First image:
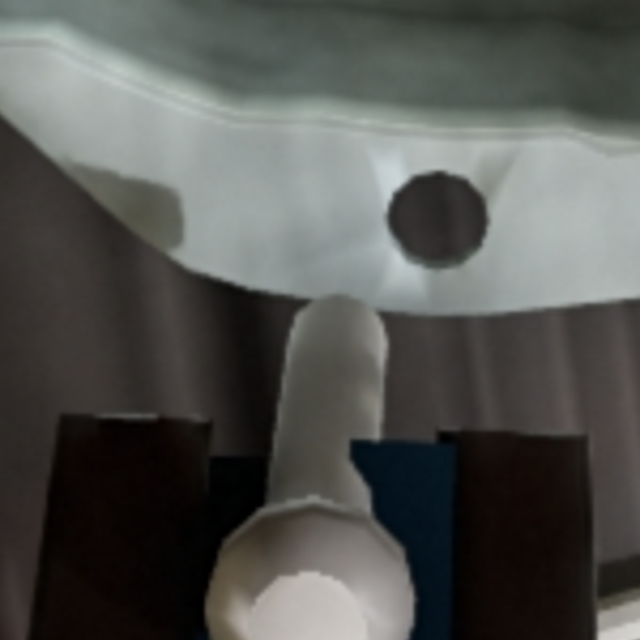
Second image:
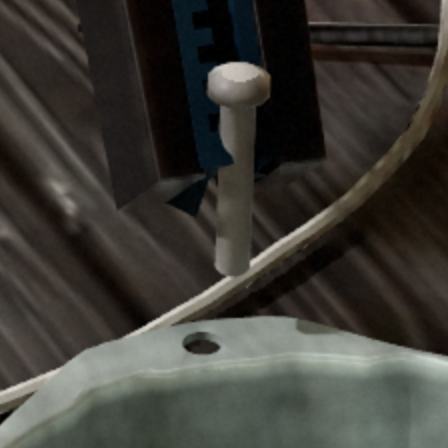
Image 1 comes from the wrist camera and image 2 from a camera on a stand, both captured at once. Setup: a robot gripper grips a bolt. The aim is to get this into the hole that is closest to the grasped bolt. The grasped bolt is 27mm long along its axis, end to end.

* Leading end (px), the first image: [338, 335]
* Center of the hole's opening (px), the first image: [436, 220]
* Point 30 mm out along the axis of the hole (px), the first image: [438, 503]
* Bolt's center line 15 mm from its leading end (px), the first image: [323, 479]
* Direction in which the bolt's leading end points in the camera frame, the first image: [0.01, -0.16, 0.99]
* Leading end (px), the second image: [232, 270]
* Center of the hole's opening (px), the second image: [202, 343]
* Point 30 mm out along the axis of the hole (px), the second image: [205, 129]
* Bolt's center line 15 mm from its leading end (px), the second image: [236, 163]
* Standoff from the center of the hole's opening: 8 mm
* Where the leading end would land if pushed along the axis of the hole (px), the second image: [231, 326]
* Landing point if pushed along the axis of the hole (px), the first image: [343, 267]
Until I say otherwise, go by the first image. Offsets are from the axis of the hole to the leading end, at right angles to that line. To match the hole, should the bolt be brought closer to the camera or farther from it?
Closer
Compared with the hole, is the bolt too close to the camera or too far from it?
Too far
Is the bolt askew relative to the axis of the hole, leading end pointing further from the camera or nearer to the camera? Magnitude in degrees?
0°
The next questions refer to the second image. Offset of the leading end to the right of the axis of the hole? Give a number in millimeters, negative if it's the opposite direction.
3
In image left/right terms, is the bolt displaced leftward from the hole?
No
